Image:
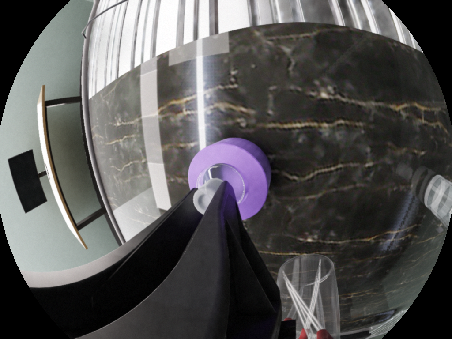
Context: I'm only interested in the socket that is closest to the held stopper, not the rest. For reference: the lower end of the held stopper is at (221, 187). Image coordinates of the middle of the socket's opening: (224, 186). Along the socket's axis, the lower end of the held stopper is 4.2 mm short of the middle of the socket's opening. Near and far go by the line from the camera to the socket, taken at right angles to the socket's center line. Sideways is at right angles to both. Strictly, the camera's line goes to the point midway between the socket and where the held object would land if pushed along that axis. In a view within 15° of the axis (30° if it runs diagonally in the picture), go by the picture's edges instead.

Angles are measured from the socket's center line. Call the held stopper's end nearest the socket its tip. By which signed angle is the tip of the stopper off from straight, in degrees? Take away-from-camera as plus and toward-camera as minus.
+8.6°

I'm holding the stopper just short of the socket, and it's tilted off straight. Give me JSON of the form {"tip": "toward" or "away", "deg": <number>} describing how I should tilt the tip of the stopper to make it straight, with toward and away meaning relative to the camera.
{"tip": "toward", "deg": 8.6}

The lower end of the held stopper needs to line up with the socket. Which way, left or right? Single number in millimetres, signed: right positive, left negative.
1.7

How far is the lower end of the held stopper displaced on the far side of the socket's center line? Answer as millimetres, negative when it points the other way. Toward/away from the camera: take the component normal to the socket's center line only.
-0.3
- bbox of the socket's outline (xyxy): [202, 163, 248, 207]
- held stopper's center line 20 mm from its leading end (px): (212, 196)
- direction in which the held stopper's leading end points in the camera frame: [0.26, -0.21, 0.94]
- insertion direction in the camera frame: [0.34, -0.32, 0.89]
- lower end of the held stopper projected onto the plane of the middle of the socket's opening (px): (223, 184)
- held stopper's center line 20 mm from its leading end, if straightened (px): (210, 199)
